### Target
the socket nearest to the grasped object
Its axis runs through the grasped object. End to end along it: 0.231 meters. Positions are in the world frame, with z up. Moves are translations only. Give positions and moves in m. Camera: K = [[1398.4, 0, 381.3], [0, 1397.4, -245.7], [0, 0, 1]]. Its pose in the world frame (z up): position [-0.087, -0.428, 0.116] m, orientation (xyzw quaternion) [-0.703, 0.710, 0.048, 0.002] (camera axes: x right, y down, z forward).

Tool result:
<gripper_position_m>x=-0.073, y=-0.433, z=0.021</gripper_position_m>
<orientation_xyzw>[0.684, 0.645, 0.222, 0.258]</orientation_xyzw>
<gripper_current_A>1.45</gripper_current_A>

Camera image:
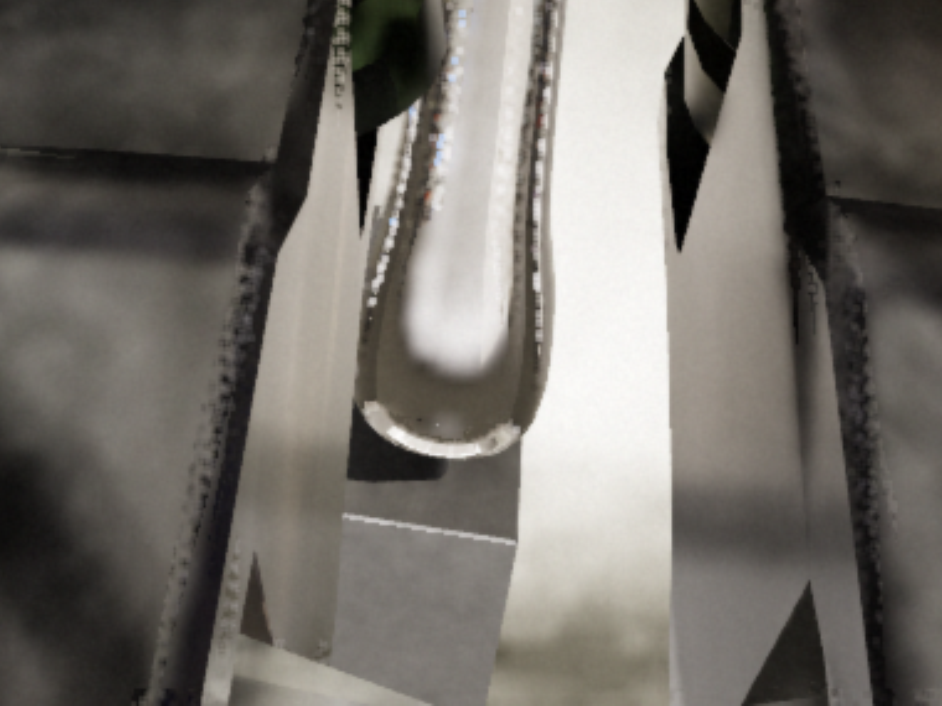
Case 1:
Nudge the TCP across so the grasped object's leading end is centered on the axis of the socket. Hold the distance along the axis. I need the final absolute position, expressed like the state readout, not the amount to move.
x=-0.067, y=-0.424, z=0.011
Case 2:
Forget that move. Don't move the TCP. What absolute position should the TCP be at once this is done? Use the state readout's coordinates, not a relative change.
x=-0.073, y=-0.433, z=0.021
